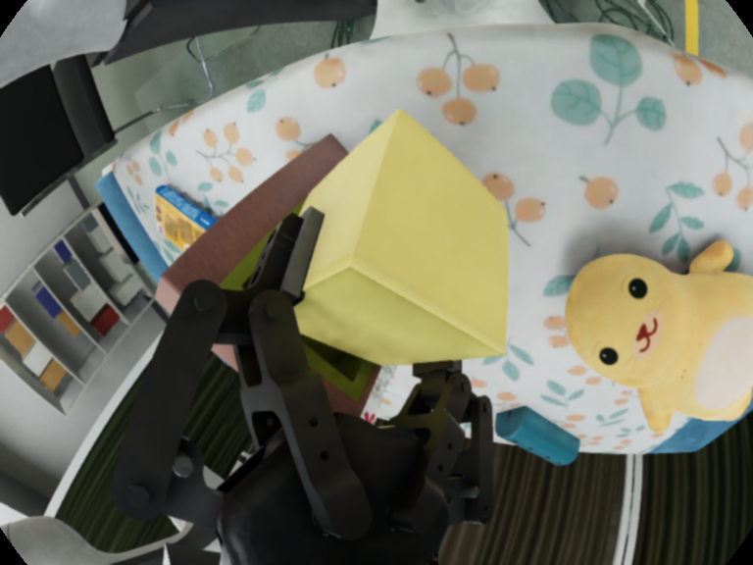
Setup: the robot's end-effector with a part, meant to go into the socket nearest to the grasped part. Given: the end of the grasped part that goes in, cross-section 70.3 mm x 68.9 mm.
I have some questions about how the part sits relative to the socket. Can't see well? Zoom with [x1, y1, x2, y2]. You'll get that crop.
[70, 50, 530, 510]
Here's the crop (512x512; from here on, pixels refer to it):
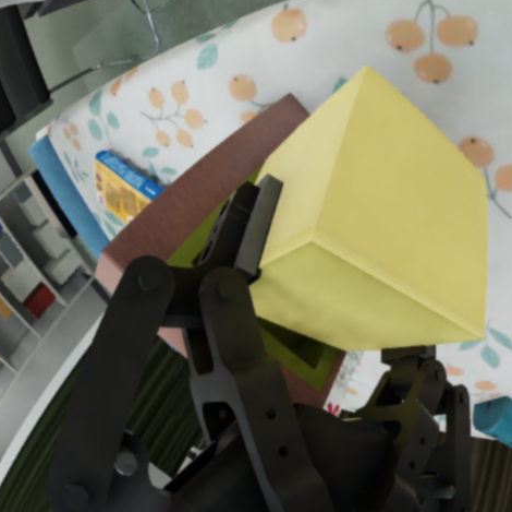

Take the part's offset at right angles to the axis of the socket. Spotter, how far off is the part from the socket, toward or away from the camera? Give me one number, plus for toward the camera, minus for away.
+4.0 mm

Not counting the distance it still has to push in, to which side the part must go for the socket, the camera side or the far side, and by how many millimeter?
To the far side, 4.0 mm.

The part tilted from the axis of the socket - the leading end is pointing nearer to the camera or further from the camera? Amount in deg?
further, 6°

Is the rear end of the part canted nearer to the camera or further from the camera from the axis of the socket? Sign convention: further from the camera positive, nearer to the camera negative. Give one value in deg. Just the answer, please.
-6

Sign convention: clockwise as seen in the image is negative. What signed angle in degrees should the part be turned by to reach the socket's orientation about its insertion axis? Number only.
-17

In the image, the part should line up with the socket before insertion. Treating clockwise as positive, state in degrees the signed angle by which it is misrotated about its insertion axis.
-17°

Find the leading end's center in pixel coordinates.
[304, 255]

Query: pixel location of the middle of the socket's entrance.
[293, 263]

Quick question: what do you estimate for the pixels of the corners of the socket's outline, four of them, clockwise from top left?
[276, 167], [364, 262], [315, 370], [190, 263]

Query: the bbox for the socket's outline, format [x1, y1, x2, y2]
[190, 167, 364, 370]

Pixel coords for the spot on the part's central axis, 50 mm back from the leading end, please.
[382, 219]

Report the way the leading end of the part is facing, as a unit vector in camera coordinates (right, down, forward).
[-0.62, 0.24, 0.75]

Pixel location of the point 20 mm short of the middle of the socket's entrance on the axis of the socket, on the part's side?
[319, 250]

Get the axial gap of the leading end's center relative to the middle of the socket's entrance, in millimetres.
14.2 mm

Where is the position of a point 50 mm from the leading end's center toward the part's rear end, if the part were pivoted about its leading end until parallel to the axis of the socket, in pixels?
[389, 214]

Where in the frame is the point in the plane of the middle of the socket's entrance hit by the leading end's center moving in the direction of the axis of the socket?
[286, 263]

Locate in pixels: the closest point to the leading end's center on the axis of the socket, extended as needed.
[311, 254]
